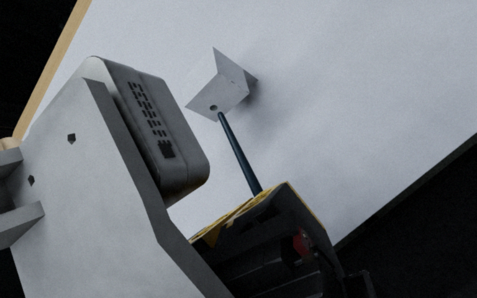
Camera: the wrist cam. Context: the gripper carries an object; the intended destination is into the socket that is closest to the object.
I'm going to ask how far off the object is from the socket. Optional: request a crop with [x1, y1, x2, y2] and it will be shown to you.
[170, 60, 270, 160]
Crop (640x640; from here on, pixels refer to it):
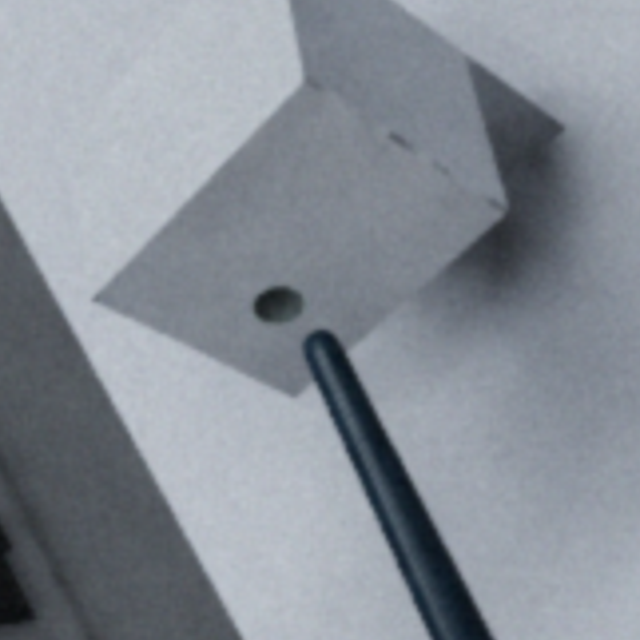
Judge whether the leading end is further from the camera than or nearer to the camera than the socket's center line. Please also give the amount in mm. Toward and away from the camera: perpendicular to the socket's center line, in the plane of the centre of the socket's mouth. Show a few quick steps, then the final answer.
Leading end at (315, 334), socket at (279, 305)
Gap along the axis ≈ 9.2 mm
Pushed straight in, it lands at (305, 279)
Its miss has a component of 21.4 px nearer to the camera
Scale that way ≈ 5.92 px/mm
Offset = 21.4 / 5.92 = 3.6 mm
So: 3.6 mm nearer
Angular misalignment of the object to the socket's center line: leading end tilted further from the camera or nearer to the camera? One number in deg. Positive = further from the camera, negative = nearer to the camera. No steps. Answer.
-12
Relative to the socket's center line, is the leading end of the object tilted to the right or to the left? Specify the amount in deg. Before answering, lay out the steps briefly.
Leading end at (315, 334)
30 mm back along its center line: (418, 548)
If it were straight, that would be at (351, 537)
The difference has a component of 65.8 px to the right
At about 9.18 px/mm, that's 65.8 / 9.18 = 7.2 mm
Its rear end leans asin(7.2 / 30) = 14° that way, so its leading end points to the left
So: 14° left
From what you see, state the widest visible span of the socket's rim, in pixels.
51
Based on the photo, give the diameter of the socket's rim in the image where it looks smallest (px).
36
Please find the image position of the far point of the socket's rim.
(282, 323)
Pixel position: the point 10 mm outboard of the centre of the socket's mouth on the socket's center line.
(288, 365)
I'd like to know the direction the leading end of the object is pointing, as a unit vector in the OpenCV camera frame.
[-0.41, -0.84, 0.36]
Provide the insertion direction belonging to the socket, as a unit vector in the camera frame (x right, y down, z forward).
[-0.17, -0.81, 0.57]
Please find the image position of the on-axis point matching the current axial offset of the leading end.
(288, 360)
